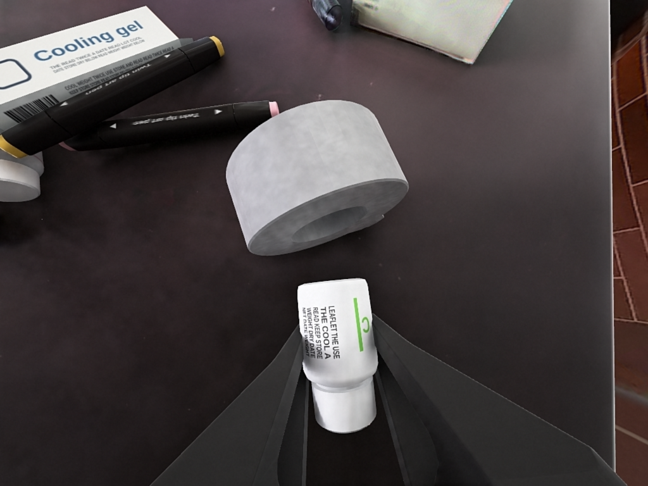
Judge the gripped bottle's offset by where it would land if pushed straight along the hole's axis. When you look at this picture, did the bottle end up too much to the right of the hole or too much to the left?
left
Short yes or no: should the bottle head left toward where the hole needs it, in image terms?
No
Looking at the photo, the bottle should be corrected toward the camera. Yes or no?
Yes
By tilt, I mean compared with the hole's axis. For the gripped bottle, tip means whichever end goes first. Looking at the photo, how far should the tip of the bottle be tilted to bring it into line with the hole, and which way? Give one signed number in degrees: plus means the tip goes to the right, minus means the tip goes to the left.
-14.9°
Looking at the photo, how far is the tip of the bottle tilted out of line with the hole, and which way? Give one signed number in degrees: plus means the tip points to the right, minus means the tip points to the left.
14.9°
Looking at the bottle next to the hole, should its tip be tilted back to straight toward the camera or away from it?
Its tip should be tilted back toward the camera.
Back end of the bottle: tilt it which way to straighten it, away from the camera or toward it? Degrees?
Away from the camera, 2.1°
